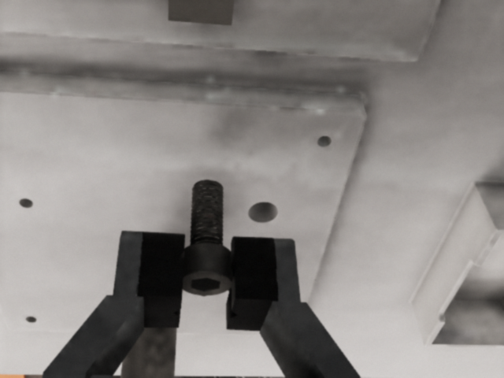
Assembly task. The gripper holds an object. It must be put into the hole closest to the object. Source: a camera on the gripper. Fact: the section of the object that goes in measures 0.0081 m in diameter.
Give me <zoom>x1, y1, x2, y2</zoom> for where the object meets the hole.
<zoom>50, 60, 350, 360</zoom>
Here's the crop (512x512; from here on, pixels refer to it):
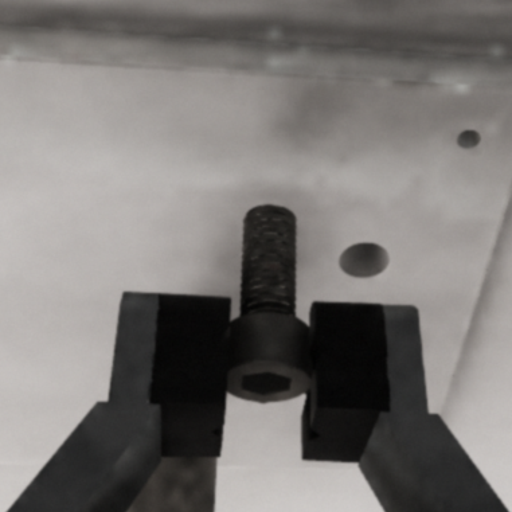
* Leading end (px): [270, 218]
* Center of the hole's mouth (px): [364, 260]
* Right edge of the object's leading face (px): [296, 217]
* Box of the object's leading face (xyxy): [243, 202, 296, 233]
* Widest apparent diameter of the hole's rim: 50 px
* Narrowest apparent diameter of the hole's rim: 34 px
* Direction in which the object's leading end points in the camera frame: [-0.03, -0.81, 0.58]
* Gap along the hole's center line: 9.9 mm
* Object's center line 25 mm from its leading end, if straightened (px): [268, 345]
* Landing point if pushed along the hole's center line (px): [270, 175]

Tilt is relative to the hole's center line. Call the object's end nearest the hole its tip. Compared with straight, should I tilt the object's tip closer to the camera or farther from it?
Farther from the camera.

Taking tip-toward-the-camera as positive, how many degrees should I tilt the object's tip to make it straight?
-10 degrees

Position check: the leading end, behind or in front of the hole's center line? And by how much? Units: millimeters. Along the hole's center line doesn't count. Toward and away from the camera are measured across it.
In front, 21.3 mm

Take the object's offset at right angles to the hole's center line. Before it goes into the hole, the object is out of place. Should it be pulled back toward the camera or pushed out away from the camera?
Pushed out
